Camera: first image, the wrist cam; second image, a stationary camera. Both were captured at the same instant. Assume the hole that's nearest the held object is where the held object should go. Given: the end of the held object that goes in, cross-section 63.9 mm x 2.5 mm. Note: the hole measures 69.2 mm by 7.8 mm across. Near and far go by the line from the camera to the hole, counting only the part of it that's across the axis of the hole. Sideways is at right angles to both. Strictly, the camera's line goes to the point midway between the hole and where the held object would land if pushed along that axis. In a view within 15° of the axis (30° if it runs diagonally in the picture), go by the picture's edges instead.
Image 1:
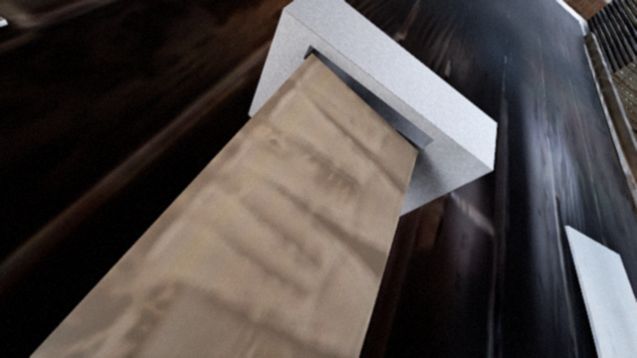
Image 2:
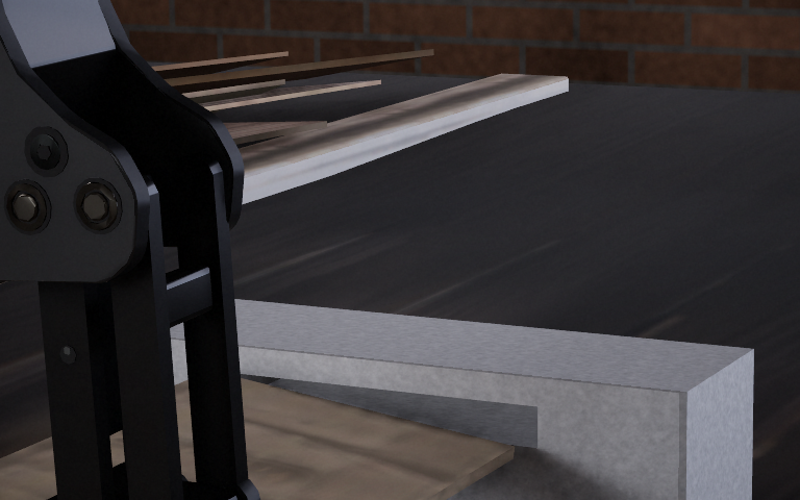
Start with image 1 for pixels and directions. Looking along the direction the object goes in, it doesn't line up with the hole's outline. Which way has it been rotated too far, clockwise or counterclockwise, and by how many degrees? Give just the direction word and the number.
clockwise 7.4
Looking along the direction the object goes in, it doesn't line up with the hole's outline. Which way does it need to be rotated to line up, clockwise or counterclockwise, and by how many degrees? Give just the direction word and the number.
counterclockwise 7.4
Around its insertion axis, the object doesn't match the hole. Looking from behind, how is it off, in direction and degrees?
Clockwise by 7.4°
